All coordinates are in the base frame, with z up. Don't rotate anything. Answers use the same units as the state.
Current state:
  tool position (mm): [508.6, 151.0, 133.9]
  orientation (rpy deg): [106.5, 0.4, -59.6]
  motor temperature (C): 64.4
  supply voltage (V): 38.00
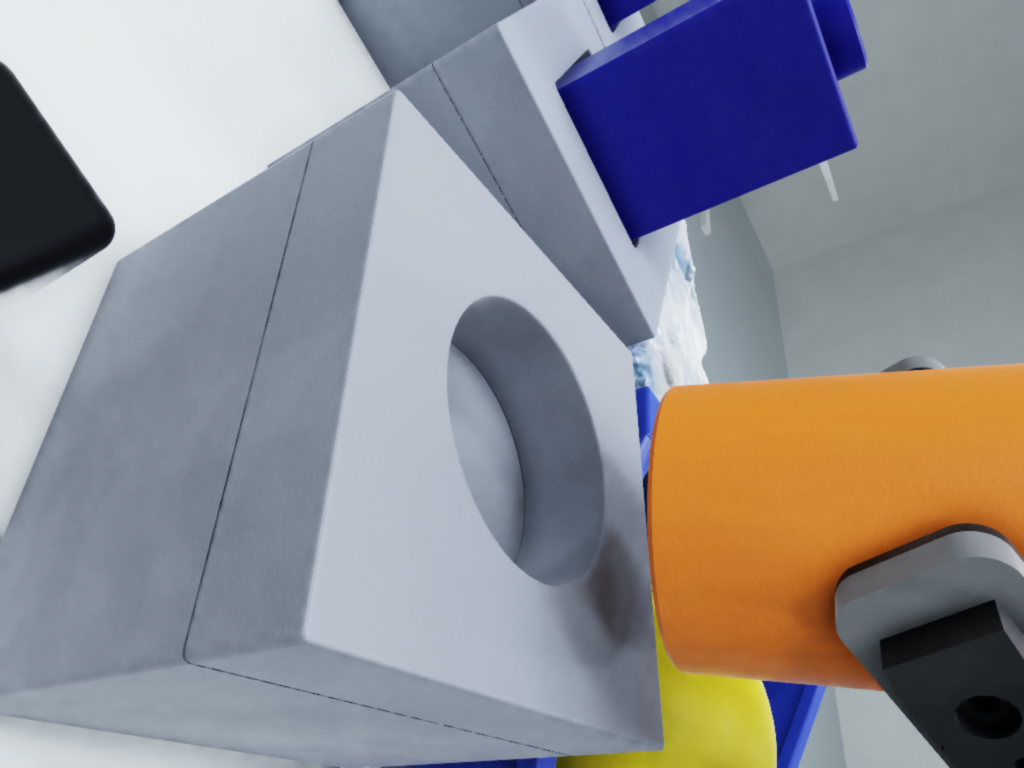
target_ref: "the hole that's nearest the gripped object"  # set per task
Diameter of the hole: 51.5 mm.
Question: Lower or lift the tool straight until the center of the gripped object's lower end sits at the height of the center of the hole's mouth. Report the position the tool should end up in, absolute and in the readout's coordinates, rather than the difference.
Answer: [508.6, 151.0, 116.3]

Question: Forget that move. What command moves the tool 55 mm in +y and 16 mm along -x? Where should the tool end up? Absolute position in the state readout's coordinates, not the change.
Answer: [492.6, 206.0, 133.9]
